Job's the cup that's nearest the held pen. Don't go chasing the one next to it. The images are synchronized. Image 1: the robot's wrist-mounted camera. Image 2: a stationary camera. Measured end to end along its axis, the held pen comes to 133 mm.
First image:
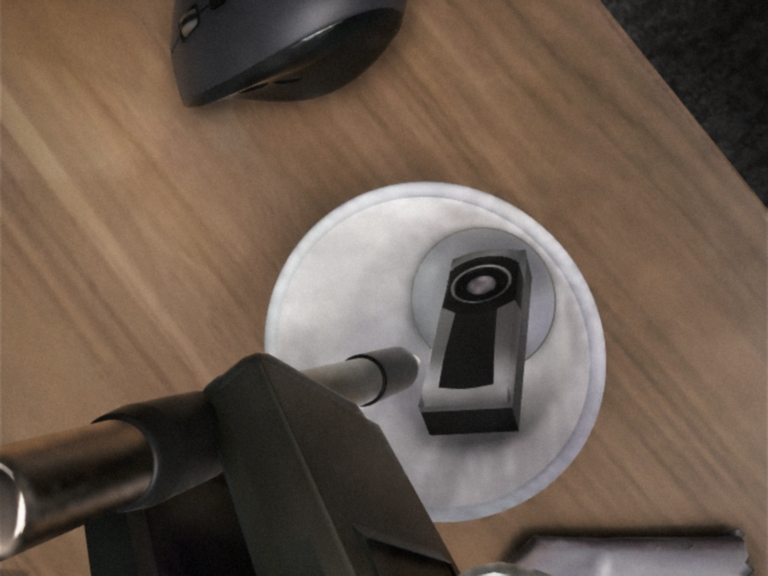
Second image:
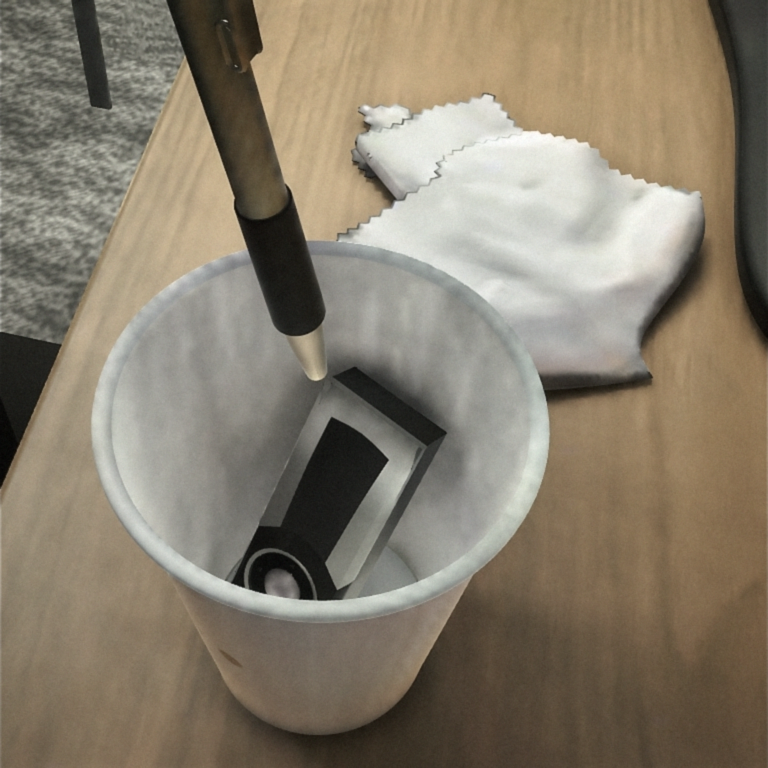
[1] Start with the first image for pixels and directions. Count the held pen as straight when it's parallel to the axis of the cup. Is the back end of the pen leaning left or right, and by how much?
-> Right, 3.7°
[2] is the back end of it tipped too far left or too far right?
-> right
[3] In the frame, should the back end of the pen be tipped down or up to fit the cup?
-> down
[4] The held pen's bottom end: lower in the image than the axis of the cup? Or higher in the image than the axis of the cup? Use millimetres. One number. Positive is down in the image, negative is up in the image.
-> -1.3
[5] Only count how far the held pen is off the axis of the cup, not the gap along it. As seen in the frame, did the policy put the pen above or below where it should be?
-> Above
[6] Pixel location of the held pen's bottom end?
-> (412, 363)
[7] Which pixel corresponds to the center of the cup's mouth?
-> (422, 357)
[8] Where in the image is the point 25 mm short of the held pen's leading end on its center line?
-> (390, 371)
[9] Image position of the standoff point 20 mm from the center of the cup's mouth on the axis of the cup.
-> (401, 377)
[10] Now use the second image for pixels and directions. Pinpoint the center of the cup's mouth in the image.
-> (322, 404)
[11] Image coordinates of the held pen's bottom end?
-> (316, 371)
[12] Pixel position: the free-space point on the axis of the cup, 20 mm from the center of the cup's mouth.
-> (323, 341)
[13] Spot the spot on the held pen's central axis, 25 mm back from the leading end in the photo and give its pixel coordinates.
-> (291, 292)
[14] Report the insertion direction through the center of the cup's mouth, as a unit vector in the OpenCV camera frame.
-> [-0.05, 0.58, 0.81]
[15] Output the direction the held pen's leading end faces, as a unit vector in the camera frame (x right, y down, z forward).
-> [0.12, 0.52, 0.84]
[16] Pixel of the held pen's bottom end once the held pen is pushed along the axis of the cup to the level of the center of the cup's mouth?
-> (316, 406)
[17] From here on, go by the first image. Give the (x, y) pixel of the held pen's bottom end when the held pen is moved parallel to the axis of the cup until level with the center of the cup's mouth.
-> (423, 353)
